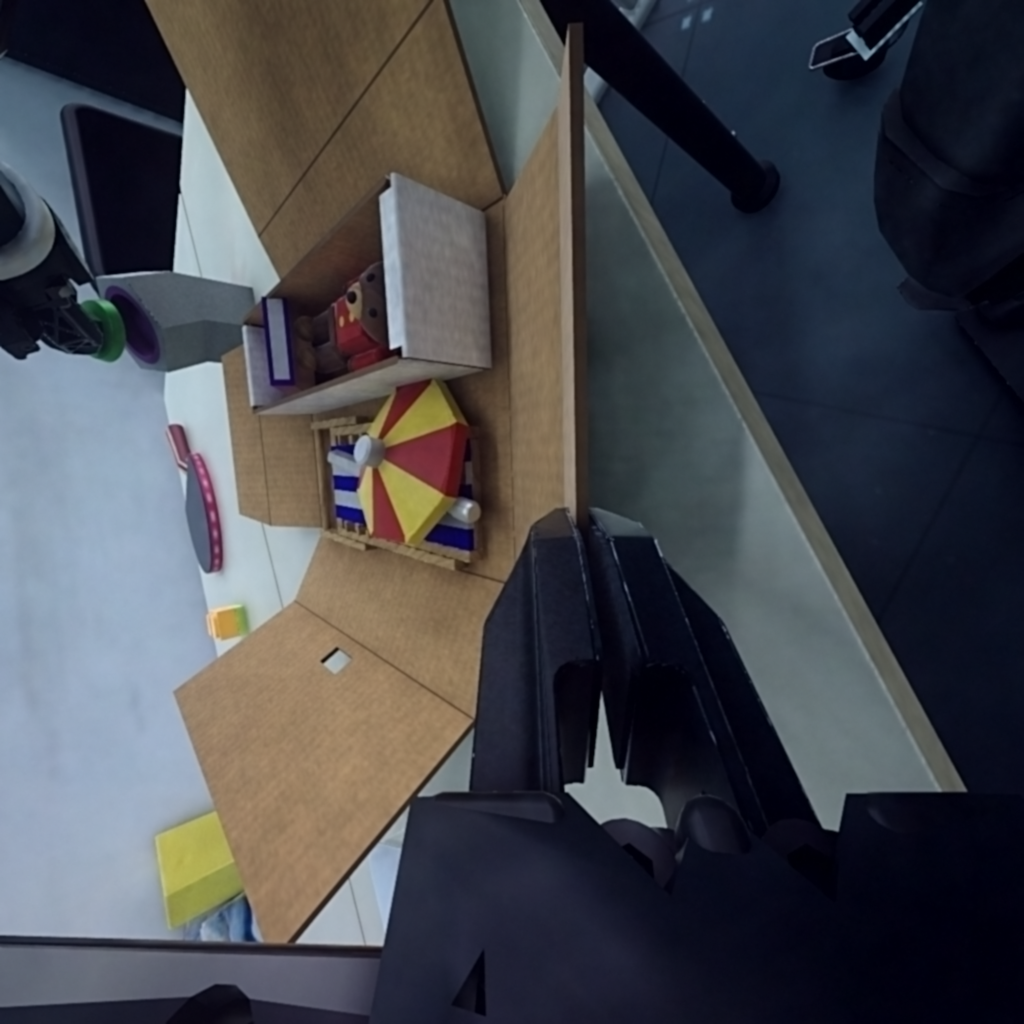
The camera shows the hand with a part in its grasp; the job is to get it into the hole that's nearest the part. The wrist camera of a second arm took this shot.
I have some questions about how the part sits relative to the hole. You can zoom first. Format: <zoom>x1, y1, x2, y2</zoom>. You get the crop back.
<zoom>40, 260, 170, 390</zoom>
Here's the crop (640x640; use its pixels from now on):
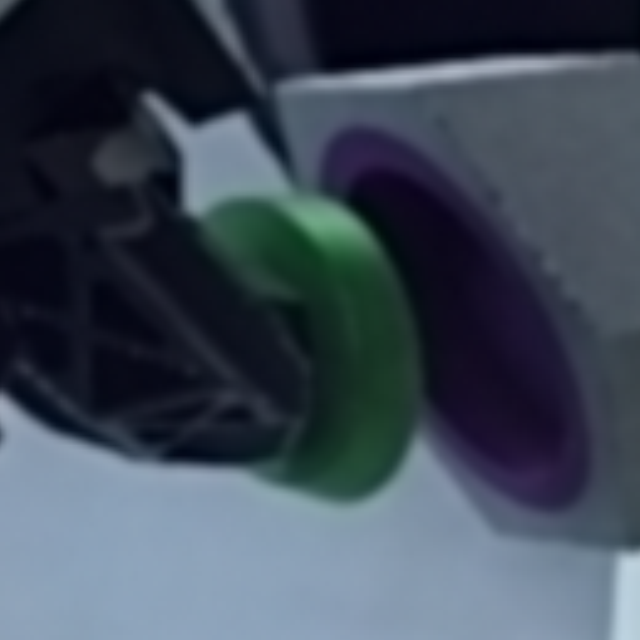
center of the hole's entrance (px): [455, 327]
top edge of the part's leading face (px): [287, 195]
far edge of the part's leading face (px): [225, 360]
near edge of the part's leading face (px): [423, 343]
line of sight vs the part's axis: 58.7°
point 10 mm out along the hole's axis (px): [381, 341]
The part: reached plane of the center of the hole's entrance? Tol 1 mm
no
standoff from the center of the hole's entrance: 16.7 mm
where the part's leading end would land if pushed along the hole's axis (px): [447, 328]
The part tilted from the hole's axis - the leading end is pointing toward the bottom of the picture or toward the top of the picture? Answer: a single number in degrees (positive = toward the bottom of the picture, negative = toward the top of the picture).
19.2
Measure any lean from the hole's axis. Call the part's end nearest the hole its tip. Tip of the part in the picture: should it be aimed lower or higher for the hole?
higher
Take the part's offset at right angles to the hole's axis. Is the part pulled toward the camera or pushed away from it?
pushed
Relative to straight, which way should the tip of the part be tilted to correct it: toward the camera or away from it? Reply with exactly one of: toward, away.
toward
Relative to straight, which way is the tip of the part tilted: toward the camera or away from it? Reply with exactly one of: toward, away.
away
